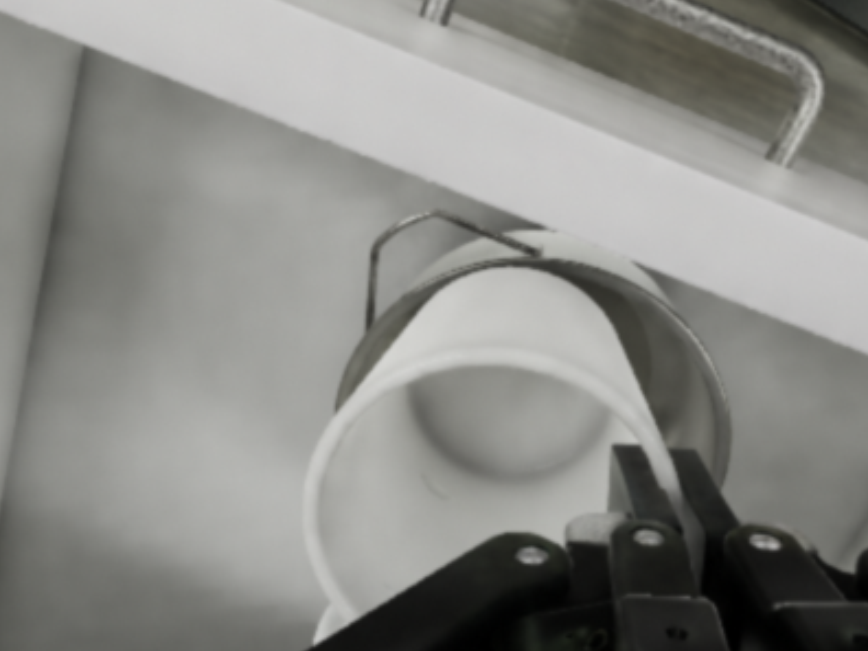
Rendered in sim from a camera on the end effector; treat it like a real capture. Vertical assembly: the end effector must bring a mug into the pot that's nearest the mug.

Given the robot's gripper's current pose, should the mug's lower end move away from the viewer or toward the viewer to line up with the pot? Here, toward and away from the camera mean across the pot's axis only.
away

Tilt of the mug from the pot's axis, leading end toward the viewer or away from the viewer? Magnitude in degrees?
5.4° away

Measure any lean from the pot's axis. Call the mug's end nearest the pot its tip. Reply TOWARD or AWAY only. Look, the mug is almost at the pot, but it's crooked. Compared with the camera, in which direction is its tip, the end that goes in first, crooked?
AWAY

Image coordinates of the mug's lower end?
(511, 376)

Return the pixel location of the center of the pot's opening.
(529, 448)

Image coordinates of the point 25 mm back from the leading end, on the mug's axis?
(507, 410)

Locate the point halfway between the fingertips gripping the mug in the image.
(651, 487)

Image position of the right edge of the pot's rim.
(716, 464)

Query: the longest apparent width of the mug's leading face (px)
225

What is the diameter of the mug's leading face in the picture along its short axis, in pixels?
211

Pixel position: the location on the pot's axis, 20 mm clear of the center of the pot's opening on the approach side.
(527, 485)

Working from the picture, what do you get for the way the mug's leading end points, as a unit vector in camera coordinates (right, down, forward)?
[0.05, -0.27, 0.96]

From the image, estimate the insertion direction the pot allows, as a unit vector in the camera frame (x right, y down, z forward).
[0.05, -0.36, 0.93]

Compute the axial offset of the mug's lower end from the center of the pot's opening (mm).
5.1
